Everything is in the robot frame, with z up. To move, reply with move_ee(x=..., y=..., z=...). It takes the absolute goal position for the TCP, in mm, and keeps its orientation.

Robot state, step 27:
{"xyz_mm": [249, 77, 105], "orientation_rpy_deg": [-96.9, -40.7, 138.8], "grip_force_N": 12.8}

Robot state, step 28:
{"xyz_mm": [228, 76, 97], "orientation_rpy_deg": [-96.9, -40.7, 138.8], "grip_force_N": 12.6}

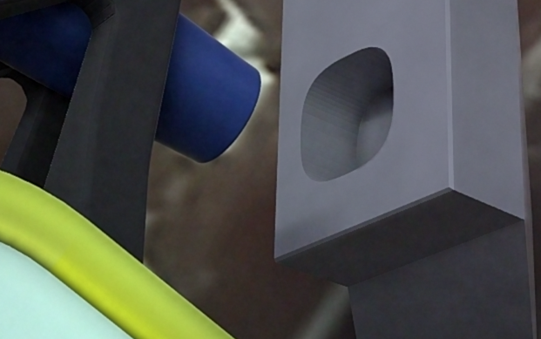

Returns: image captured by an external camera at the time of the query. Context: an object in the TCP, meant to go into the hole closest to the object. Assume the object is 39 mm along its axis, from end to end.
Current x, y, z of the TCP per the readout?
[228, 76, 97]

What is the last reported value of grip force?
12.6 N

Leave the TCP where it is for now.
move_ee(x=228, y=76, z=97)
